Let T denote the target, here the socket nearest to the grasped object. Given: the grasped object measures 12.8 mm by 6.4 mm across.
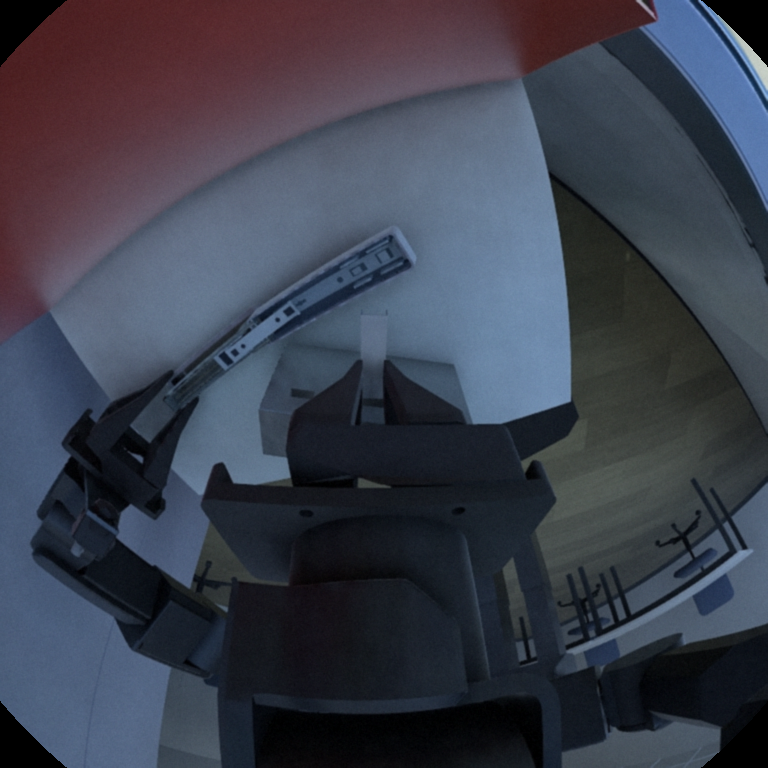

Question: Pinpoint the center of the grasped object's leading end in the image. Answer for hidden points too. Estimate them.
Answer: [372, 394]

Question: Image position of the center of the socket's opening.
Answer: [371, 402]

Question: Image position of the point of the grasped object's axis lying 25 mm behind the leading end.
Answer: [373, 357]

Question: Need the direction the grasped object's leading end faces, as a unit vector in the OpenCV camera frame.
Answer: [-0.04, 0.80, 0.59]

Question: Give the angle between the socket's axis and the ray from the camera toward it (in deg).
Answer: 51

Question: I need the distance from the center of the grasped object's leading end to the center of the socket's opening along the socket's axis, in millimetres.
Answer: 3.9

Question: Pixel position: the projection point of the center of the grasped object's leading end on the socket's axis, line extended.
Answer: [372, 397]

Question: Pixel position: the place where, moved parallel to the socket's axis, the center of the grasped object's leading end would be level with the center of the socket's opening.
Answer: [371, 400]

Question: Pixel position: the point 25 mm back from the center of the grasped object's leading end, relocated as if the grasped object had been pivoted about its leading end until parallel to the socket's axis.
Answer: [379, 357]

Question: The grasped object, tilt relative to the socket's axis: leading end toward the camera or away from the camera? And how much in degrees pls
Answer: 1° away

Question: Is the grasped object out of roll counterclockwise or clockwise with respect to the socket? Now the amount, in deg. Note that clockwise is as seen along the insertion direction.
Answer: 0°

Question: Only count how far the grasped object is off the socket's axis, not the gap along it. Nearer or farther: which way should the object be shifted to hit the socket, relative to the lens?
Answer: Nearer

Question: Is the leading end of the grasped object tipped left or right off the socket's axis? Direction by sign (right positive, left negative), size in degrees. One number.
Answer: 7

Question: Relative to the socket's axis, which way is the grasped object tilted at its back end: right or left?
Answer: left

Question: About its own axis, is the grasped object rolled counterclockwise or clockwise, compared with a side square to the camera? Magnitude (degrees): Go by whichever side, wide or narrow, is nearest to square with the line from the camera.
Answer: 0°
